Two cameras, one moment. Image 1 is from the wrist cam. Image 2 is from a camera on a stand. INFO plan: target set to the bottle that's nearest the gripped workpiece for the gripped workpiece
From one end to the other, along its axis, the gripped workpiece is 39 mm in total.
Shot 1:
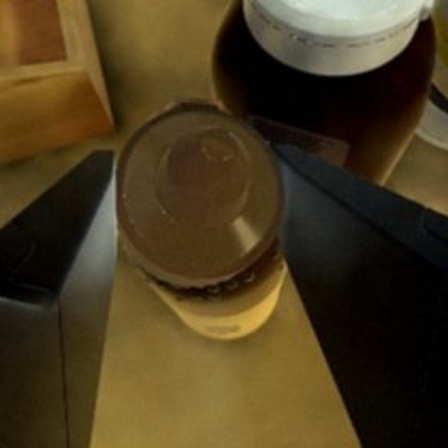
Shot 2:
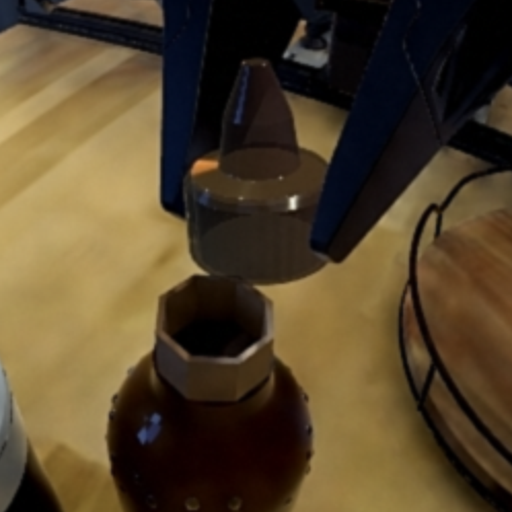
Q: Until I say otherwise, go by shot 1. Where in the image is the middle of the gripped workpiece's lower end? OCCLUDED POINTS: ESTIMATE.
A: (191, 205)
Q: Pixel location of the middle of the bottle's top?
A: (191, 143)
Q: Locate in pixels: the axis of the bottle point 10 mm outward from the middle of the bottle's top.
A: (187, 124)
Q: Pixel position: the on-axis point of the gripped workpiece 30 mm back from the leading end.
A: (210, 162)
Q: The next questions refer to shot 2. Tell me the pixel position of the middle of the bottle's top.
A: (215, 316)
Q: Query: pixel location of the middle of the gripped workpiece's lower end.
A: (262, 244)
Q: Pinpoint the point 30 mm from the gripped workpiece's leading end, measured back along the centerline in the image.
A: (257, 106)
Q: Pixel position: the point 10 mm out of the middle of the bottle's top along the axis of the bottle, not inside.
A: (216, 281)
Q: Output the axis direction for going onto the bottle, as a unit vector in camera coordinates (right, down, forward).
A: [-0.02, 0.66, 0.75]
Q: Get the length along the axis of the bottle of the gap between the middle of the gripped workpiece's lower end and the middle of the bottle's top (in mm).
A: 7.3 mm
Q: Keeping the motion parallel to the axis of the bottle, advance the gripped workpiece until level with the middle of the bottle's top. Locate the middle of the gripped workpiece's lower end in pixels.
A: (259, 269)
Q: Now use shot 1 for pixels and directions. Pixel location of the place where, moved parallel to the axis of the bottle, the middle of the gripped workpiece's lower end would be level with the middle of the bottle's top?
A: (194, 216)
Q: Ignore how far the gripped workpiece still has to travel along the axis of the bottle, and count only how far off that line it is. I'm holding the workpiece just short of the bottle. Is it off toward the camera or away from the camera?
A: It's off toward the camera.
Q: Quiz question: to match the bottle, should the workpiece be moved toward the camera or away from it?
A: Away from it
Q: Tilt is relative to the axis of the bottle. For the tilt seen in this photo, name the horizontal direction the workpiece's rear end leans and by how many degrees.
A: Right, 9°
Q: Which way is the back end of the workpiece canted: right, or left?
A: It's canted right.
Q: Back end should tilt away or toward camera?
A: away
